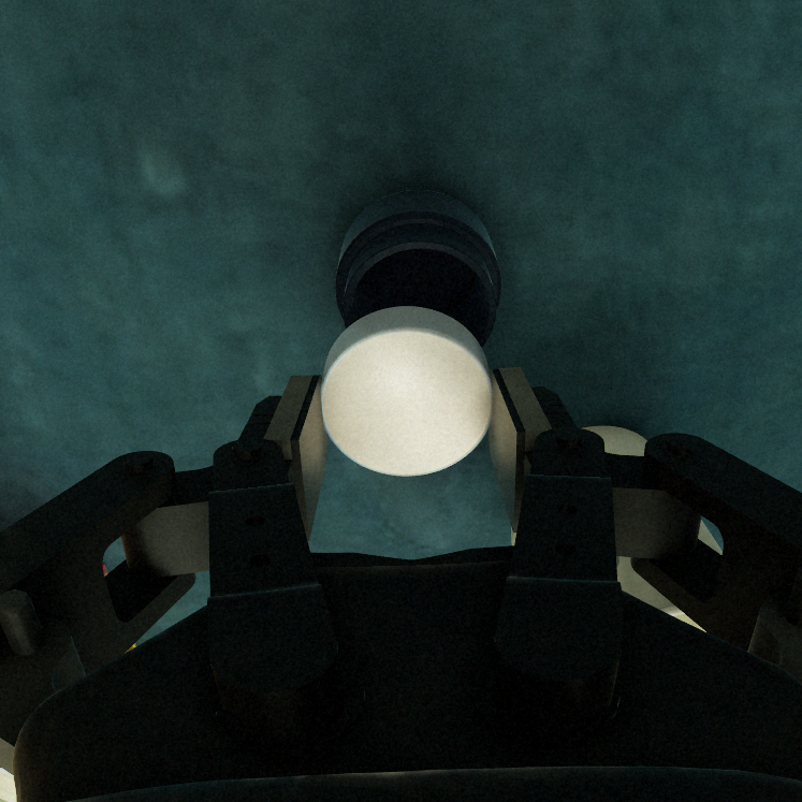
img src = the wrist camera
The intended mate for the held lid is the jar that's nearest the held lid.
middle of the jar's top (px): (419, 312)
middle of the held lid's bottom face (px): (406, 381)
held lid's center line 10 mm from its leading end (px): (406, 403)
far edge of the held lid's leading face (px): (408, 449)
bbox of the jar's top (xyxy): [342, 241, 496, 376]
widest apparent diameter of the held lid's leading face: 165 px
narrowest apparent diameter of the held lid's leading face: 143 px
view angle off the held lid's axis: 30°
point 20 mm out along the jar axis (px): (422, 357)
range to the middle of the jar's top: 15.9 cm
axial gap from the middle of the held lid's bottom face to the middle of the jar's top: 3 mm
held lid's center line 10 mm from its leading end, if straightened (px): (406, 405)
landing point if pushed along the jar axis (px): (406, 376)

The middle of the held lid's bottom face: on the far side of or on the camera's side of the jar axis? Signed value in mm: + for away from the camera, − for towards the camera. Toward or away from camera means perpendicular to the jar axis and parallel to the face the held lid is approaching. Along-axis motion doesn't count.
17

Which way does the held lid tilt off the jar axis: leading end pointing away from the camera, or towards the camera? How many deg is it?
away, 4°

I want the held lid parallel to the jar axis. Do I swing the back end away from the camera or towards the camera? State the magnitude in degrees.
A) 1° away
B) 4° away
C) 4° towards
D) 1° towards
B

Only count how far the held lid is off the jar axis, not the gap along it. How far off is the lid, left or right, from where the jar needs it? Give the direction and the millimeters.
4 mm left

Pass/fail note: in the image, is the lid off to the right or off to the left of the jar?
Off to the left
